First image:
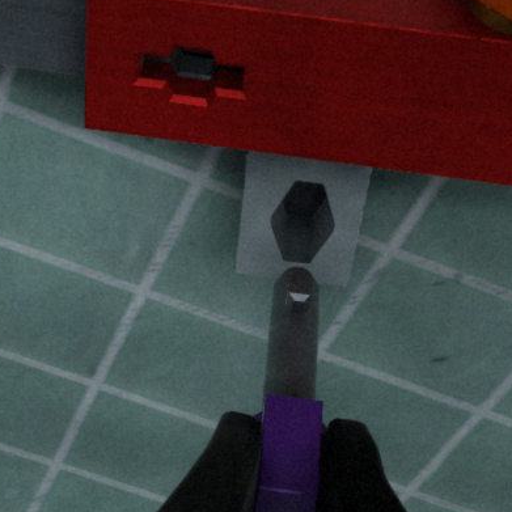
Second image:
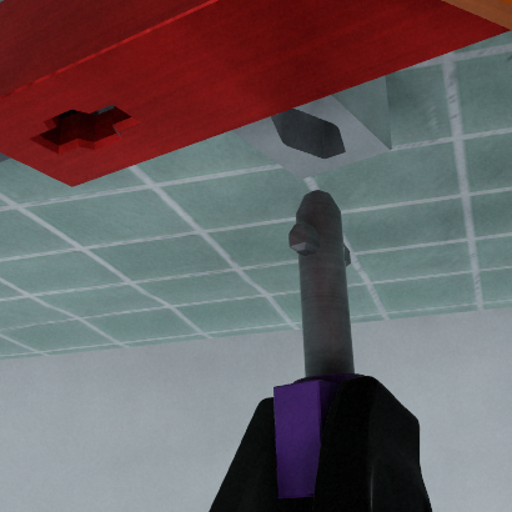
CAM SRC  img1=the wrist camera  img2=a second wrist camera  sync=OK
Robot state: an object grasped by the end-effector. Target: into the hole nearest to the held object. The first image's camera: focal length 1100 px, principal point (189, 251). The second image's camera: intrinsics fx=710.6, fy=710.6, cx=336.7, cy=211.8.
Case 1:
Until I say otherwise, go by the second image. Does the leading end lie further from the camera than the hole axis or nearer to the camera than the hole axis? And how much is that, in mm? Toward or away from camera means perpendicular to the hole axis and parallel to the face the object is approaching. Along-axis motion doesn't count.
1.9 mm further

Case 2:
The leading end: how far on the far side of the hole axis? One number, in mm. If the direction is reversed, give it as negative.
1.9

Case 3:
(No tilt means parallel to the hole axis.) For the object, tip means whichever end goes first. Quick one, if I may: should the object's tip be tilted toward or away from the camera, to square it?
Away

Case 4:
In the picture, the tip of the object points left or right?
left

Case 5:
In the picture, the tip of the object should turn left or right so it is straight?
right

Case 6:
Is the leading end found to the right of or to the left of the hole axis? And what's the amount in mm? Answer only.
0.9 mm right

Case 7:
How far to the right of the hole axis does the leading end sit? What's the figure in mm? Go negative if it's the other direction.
0.9
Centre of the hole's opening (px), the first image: (302, 223)
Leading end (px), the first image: (297, 272)
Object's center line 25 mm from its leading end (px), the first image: (290, 374)
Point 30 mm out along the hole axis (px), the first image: (295, 332)
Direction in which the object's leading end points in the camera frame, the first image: [0.12, -0.70, 0.71]
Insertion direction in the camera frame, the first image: [0.12, -0.66, 0.75]
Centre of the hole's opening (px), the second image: (310, 135)
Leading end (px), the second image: (316, 191)
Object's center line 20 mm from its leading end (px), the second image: (323, 287)
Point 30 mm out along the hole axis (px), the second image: (315, 272)
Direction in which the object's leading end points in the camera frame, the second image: [-0.08, -0.92, 0.38]
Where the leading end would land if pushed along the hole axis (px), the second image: (314, 139)
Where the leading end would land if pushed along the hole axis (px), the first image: (300, 231)

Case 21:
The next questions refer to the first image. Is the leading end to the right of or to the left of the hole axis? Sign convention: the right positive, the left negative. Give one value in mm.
-0.3

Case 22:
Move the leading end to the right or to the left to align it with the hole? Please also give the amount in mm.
0.3 mm right

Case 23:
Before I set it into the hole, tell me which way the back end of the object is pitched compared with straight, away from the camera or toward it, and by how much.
Away from the camera by 3°

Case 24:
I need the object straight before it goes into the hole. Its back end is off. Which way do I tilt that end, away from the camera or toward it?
Toward the camera.
